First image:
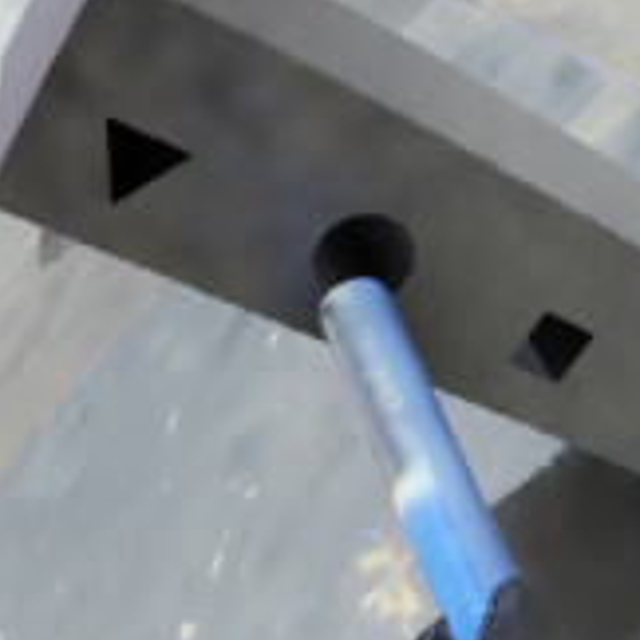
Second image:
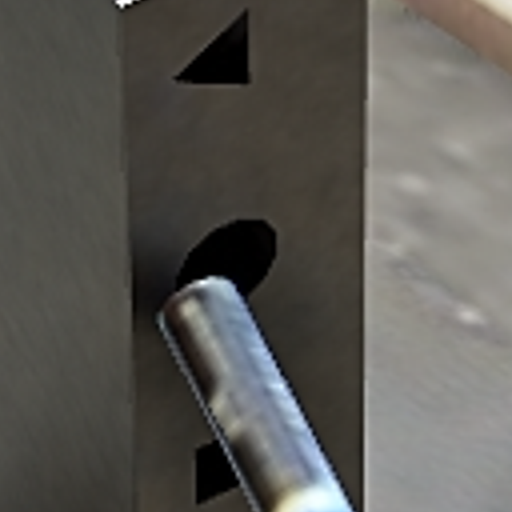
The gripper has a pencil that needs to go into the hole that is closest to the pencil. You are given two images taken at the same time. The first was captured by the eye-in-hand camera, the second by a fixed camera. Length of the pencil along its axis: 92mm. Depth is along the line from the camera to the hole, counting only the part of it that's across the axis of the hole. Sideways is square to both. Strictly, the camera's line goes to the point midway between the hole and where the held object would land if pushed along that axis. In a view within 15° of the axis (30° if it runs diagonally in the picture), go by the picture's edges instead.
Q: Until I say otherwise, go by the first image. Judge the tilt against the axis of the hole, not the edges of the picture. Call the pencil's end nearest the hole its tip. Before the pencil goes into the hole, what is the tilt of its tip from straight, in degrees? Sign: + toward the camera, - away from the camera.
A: +14°

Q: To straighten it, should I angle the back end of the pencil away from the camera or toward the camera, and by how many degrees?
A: Toward the camera, 14 degrees

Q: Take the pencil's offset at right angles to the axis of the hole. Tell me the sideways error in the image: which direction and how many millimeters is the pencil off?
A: Left, 3 mm

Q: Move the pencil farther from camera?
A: No
